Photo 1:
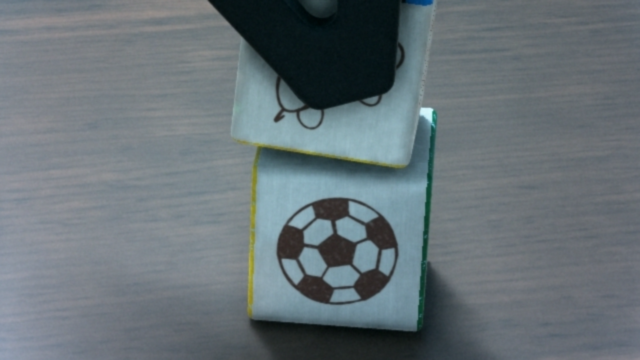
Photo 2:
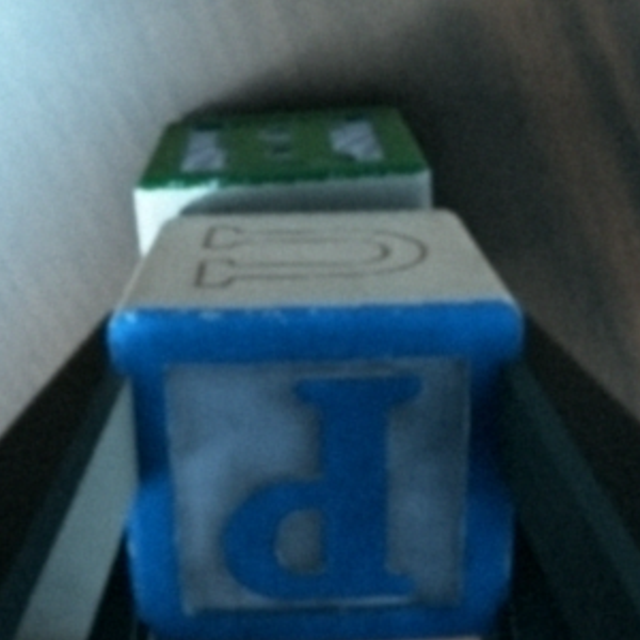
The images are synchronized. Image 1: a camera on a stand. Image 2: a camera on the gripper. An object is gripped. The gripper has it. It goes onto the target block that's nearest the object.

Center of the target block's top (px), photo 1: (347, 134)
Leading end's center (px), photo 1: (328, 122)
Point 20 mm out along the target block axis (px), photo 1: (353, 27)
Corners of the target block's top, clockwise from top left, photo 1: (268, 94), (438, 105), (433, 177), (251, 164)
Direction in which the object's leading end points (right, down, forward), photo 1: [-0.12, 0.90, 0.43]
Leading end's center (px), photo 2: (311, 353)
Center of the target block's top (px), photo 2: (291, 314)
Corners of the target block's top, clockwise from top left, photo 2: (132, 183), (429, 163), (437, 429), (165, 447)
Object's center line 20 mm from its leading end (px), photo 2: (316, 437)
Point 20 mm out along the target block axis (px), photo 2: (295, 404)
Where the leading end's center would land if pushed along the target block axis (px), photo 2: (310, 342)
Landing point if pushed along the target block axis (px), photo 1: (327, 136)
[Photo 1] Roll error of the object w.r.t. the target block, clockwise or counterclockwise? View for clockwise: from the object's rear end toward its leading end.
Clockwise
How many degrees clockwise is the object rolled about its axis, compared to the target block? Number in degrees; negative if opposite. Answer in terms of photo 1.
2.7
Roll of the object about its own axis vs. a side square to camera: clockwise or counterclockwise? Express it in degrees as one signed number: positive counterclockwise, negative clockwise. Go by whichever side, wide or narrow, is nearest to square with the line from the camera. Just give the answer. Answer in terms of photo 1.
-3.7
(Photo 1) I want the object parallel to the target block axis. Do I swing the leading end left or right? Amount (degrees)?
4.3° right
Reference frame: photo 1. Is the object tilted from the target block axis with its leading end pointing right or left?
Left
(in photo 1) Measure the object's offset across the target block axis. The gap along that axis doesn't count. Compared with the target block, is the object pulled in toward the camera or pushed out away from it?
Pulled in
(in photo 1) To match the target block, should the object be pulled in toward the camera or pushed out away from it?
Pushed out
